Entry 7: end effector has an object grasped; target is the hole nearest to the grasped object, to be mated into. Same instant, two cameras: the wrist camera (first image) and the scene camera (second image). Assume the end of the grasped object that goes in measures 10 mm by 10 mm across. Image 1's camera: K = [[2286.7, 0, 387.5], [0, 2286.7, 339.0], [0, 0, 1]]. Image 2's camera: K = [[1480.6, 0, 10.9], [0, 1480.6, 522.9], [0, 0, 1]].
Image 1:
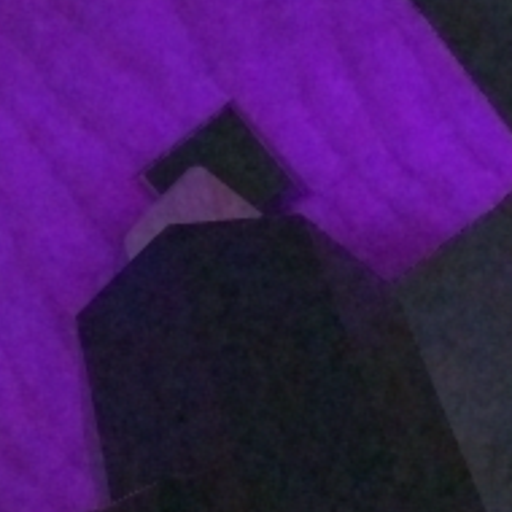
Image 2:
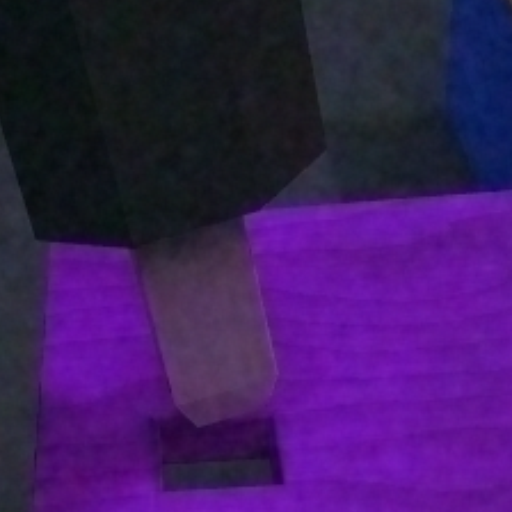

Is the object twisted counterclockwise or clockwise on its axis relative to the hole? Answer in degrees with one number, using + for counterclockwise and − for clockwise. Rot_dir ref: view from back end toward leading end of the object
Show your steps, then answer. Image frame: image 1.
Across its leading end, its midline runs from (163,241) to (225,181)
Matched to the hole, that would run from (159,237) to (229,186)
So it's rolled about 9° counterclockwise
Answer: 9

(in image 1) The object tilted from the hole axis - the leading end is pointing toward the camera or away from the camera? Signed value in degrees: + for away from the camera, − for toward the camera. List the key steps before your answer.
If it were straight, the object would be seen about 20° from end-on
It's seen about 31° from end-on
Its back end leans 31 - 20 = 11° away from the camera, so its leading end points toward the camera
Answer: -11
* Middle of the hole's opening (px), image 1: (220,189)
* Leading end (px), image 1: (194,211)
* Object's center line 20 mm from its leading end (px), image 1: (228,328)
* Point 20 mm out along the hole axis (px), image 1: (245,263)
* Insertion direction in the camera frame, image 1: [-0.17, -0.38, 0.91]
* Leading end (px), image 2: (224,401)
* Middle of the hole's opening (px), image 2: (217,447)
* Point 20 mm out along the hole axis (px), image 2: (211,268)
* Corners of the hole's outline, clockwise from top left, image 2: (156,416), (272,409), (282,480), (158,487)
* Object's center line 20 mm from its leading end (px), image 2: (179,217)
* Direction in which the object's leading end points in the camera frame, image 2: [0.28, 0.79, 0.54]
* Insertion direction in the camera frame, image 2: [0.11, 0.77, 0.63]
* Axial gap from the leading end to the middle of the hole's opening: 3.5 mm
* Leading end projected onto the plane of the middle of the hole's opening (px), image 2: (225,430)
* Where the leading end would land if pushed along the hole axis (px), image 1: (190,199)
